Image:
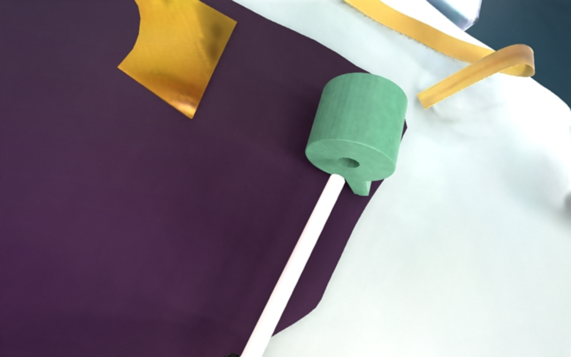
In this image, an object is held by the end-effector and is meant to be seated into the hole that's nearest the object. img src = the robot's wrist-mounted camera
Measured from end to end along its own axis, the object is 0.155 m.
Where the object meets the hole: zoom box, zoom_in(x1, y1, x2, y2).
zoom_in(290, 150, 390, 250)
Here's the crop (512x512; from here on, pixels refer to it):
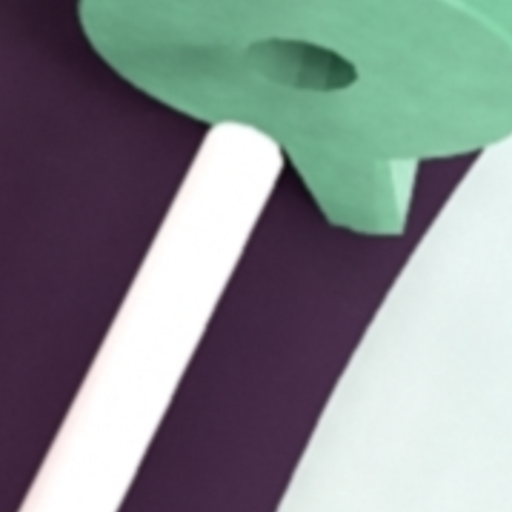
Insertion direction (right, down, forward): [0.28, -0.91, 0.31]
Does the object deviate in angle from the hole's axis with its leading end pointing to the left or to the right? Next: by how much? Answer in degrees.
Right, 11 degrees
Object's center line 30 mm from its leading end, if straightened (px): (181, 409)
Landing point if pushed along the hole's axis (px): (269, 57)
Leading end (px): (249, 140)
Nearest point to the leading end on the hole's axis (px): (279, 148)
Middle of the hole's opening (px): (299, 65)
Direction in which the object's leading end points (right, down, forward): [0.46, -0.84, 0.29]
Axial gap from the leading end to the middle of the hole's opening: 10.0 mm
